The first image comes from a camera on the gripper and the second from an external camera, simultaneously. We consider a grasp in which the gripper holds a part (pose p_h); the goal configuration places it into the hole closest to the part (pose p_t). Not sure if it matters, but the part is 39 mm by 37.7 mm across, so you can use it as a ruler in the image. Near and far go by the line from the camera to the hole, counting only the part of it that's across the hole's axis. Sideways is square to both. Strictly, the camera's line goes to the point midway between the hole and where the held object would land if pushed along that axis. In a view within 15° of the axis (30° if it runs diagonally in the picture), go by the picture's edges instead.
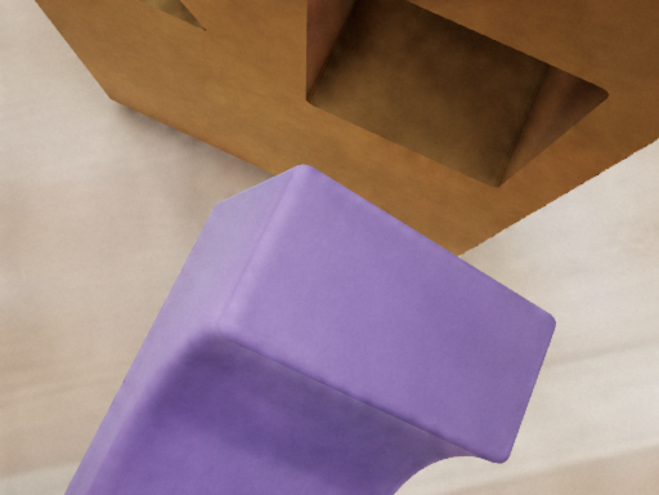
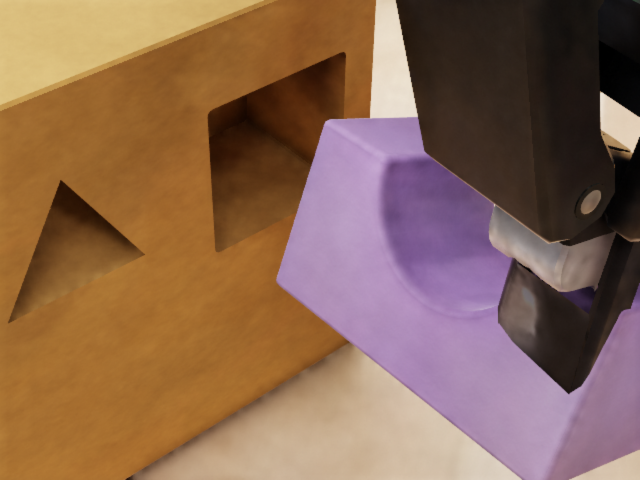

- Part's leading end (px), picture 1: (365, 250)
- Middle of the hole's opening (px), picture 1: (423, 98)
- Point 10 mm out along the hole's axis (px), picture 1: (397, 155)
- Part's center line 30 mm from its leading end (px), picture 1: (273, 457)
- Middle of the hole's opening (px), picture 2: (279, 153)
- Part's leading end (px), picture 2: (358, 196)
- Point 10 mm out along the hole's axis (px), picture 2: (307, 174)
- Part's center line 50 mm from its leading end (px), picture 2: (531, 314)
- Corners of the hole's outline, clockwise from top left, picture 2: (207, 111), (346, 50), (341, 188), (215, 254)
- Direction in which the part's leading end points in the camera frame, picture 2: [-0.65, -0.48, 0.59]
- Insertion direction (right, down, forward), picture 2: [-0.65, -0.51, 0.57]
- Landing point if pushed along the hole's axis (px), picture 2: (285, 142)
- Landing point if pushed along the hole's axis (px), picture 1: (435, 95)
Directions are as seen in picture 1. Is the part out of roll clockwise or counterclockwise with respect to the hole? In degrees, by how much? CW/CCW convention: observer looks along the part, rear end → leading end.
Clockwise, 22°
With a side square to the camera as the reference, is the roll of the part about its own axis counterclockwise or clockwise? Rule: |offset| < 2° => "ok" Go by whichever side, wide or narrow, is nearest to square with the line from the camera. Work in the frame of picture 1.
Clockwise
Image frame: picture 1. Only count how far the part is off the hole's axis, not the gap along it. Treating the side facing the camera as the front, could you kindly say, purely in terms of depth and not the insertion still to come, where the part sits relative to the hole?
In front of it
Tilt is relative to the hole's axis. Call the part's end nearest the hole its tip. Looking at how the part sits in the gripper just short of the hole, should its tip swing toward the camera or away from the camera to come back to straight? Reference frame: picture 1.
Its tip should swing 2° toward the camera.
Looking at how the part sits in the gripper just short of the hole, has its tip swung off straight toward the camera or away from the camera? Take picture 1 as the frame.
Its tip has swung 2° away from the camera.
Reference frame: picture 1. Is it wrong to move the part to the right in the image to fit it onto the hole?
Yes
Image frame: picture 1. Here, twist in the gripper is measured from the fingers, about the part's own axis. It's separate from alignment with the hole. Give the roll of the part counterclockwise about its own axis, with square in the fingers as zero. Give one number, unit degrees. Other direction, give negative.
-11
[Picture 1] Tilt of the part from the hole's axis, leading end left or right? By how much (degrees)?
0°
